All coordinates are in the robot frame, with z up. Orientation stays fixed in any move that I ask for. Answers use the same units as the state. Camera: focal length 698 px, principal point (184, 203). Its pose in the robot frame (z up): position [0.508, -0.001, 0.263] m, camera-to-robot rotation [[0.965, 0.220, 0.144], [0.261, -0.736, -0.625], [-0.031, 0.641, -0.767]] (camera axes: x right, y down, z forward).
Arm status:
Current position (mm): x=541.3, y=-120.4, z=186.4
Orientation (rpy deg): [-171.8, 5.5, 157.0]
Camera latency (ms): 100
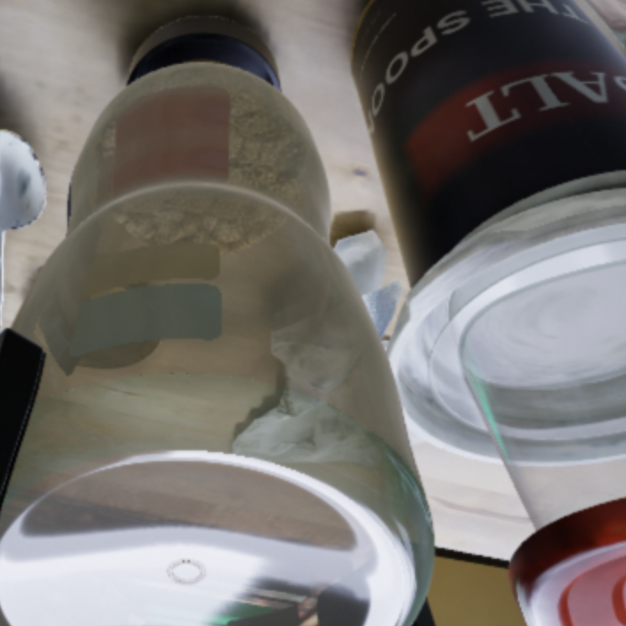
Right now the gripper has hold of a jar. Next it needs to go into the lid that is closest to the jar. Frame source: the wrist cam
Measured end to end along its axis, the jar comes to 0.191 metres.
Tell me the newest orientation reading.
[-171.8, 5.5, 157.0]
